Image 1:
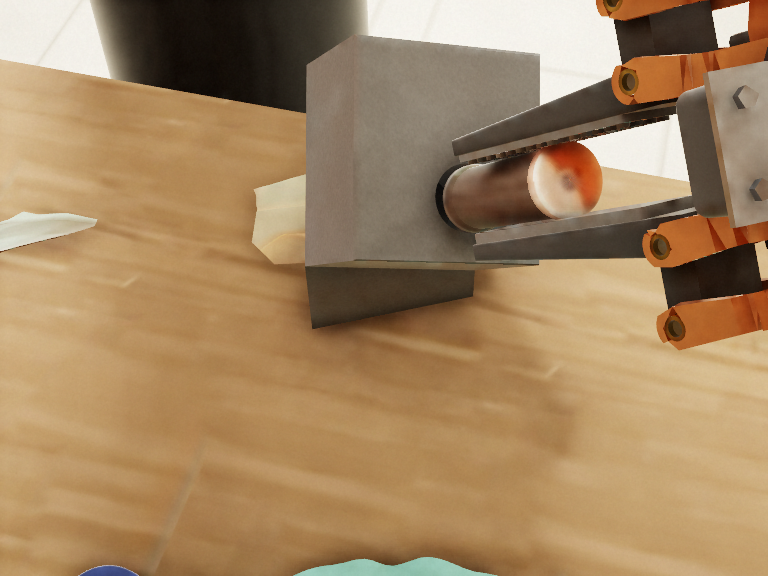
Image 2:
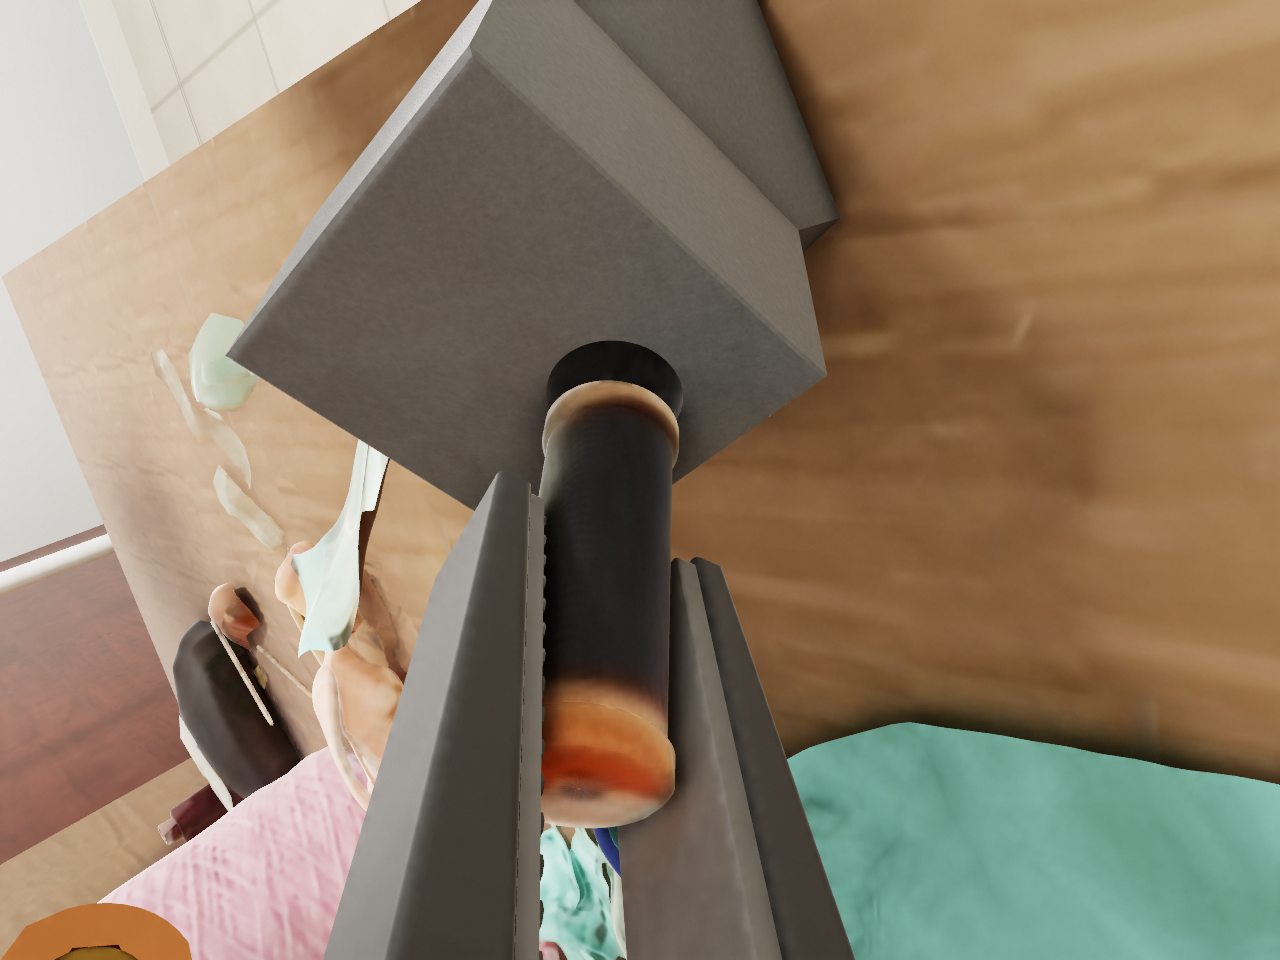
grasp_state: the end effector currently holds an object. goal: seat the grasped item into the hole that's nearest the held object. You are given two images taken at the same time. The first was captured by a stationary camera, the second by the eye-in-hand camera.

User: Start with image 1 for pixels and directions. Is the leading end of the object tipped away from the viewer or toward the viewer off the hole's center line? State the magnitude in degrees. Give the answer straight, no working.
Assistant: Away, 1 degree

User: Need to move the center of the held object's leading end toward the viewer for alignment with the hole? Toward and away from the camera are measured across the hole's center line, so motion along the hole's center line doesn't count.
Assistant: No

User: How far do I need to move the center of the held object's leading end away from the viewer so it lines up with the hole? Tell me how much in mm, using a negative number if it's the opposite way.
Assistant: 1

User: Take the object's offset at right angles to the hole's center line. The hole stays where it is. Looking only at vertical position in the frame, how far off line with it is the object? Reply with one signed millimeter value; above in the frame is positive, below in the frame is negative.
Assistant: -1 mm
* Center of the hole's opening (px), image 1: (466, 198)
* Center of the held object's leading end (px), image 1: (472, 199)
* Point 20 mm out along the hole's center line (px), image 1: (496, 191)
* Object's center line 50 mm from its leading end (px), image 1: (553, 182)
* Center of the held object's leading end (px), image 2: (611, 431)
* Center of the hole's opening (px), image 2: (614, 397)
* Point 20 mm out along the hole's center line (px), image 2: (607, 484)
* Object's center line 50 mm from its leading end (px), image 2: (585, 718)
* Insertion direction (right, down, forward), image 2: [0.03, -0.69, 0.72]
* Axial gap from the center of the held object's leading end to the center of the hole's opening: 6 mm
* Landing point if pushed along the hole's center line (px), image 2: (614, 404)
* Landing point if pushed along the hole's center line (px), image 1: (463, 201)
